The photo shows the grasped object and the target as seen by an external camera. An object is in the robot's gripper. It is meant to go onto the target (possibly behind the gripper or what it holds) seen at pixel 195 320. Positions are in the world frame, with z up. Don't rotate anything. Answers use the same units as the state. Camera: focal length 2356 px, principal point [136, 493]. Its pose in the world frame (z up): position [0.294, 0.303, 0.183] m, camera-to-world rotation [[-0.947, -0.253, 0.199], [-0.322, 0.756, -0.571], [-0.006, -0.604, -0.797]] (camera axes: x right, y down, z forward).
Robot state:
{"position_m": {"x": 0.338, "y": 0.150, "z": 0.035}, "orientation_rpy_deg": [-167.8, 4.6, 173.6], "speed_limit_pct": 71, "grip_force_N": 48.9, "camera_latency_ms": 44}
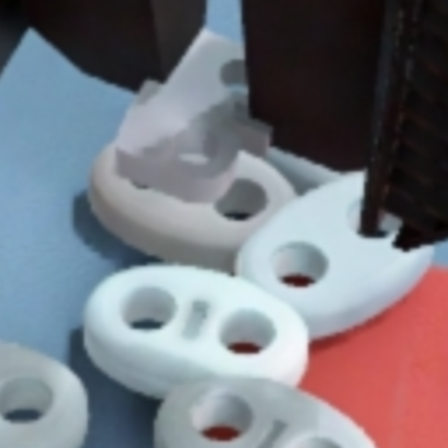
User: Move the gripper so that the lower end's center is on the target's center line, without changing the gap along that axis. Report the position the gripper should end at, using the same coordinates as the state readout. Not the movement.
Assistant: {"x": 0.338, "y": 0.150, "z": 0.035}
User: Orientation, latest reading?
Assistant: [-167.8, 4.6, 173.6]
